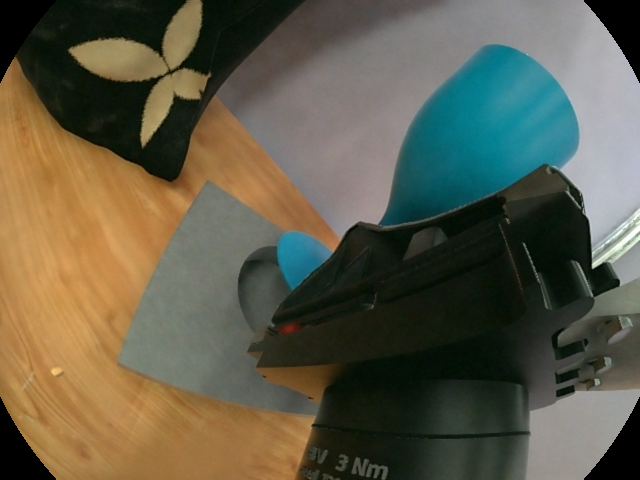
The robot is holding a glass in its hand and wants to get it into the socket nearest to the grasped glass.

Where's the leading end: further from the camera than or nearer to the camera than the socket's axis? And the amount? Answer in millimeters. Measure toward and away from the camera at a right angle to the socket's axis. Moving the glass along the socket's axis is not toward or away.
Further, 7.3 mm
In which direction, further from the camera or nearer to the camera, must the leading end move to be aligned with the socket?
Nearer
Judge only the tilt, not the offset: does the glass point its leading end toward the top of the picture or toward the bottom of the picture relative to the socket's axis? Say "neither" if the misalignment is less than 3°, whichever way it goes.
Down
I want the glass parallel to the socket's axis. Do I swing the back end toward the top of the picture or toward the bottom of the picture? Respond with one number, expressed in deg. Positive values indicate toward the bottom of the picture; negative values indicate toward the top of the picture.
8.3
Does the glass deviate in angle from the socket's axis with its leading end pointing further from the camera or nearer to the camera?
Nearer
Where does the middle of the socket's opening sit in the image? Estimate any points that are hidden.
(290, 298)
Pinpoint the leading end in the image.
(324, 279)
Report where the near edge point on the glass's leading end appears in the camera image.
(292, 294)
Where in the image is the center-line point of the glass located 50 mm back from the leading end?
(386, 229)
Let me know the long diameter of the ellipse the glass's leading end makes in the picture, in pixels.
120 px
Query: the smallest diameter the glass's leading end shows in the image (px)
57 px
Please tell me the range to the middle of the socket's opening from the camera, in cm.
16.8 cm
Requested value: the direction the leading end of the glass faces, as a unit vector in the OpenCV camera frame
[-0.69, 0.62, 0.37]
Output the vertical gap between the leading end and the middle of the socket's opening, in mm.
27.0 mm
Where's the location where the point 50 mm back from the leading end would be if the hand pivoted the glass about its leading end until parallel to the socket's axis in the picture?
(390, 242)
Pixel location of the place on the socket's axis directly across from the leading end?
(318, 283)
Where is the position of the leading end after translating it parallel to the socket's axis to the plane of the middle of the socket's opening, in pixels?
(296, 294)
